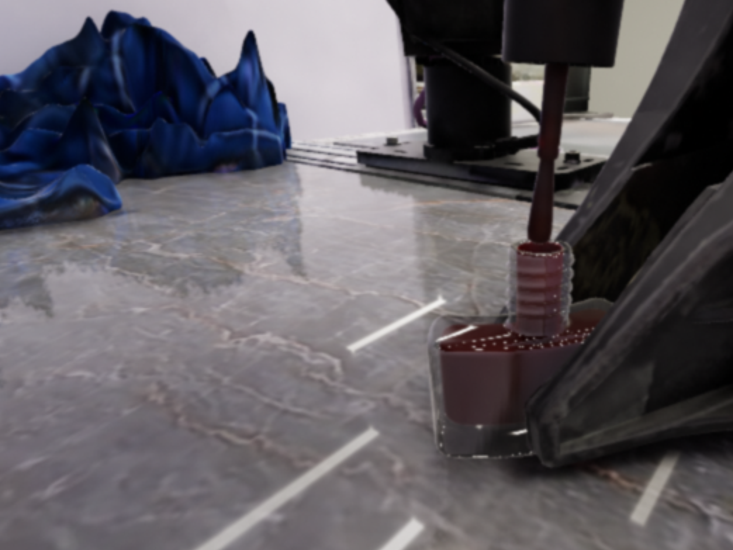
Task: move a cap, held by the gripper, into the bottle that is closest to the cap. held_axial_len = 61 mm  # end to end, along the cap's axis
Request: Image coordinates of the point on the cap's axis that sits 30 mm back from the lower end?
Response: (560, 19)

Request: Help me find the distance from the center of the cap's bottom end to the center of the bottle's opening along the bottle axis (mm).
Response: 2.6 mm

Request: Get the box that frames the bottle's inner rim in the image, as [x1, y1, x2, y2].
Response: [519, 240, 561, 254]

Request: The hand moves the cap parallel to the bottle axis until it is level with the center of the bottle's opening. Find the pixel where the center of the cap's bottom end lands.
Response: (537, 256)

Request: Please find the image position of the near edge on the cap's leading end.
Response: (538, 245)

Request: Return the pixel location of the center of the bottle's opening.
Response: (540, 247)

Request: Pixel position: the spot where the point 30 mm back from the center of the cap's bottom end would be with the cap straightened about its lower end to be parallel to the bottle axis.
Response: (546, 19)

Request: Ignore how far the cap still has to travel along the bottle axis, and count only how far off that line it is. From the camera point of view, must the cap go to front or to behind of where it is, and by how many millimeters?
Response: To behind, 4.6 mm

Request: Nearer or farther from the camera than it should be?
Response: nearer

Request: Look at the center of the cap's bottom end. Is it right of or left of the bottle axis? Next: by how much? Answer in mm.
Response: left, 0.3 mm

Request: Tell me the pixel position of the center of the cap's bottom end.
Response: (538, 241)

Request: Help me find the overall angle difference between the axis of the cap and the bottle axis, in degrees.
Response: 3°
